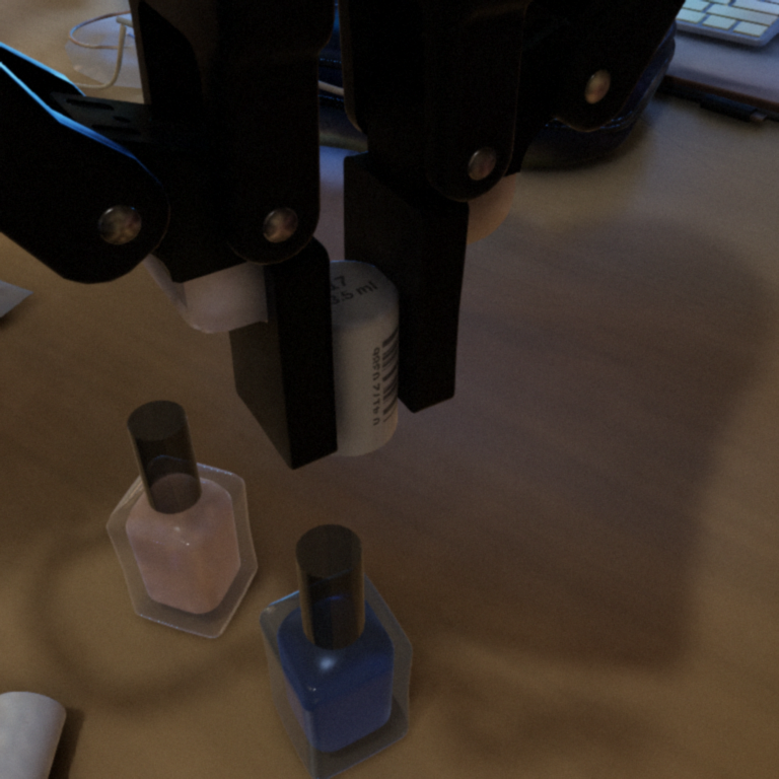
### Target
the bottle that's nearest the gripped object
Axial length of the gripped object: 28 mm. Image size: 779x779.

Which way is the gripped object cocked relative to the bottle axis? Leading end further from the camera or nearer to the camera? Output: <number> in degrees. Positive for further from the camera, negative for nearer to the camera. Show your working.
Leading end at [346, 420]
20 mm back along its center line: [344, 329]
If it were straight, that would be at [343, 327]
The difference has a component of 1.4 px nearer to the camera
At about 3.99 px/mm, that's 1.4 / 3.99 = 0.4 mm
Its top leans asin(0.4 / 20) = 1° that way, so its leading end points further from the camera
Final answer: +1

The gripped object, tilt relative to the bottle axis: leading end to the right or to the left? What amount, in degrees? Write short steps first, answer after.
Leading end at [346, 420]
20 mm back along its center line: [344, 329]
If it were straight, that would be at [343, 327]
The difference has a component of 0.6 px to the right
At about 6.46 px/mm, that's 0.6 / 6.46 = 0.1 mm
Its top leans asin(0.1 / 20) = 0° that way
Final answer: 0°
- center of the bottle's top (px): [329, 550]
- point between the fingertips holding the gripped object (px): [341, 393]
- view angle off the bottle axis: 37°
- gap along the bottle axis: 32.1 mm
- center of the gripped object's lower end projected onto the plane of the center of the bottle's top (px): [351, 537]
